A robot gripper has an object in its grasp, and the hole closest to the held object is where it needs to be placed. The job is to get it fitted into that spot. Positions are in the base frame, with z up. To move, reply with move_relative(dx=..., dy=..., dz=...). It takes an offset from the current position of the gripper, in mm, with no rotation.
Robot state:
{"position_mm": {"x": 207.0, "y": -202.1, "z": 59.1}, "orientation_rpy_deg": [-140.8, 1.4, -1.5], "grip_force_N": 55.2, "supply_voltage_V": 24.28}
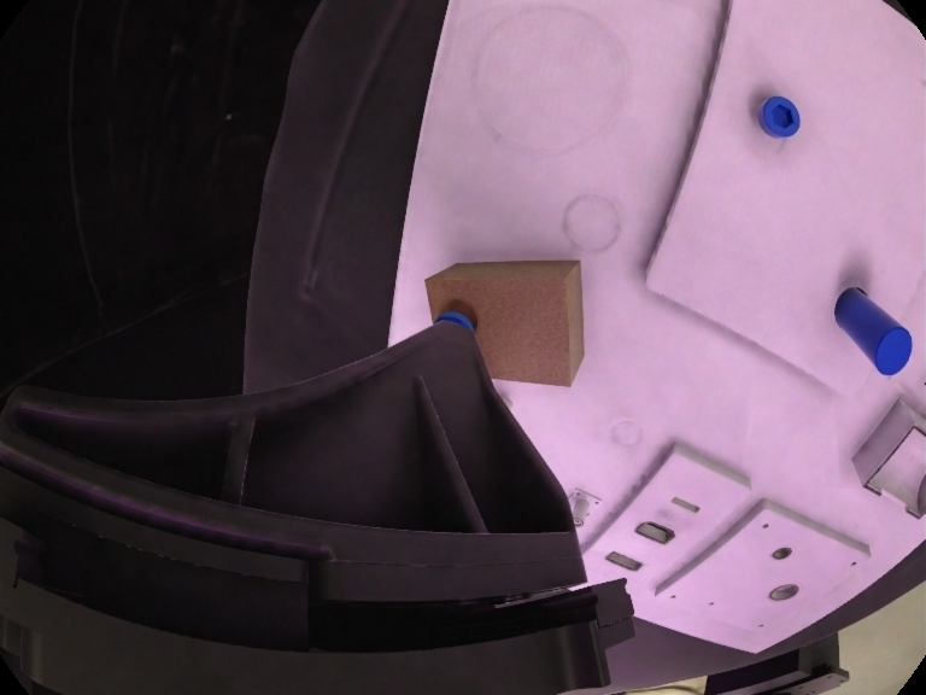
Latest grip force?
55.2 N

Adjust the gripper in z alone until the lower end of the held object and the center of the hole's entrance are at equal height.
move_relative(dx=0.0, dy=0.0, dz=-15.5)
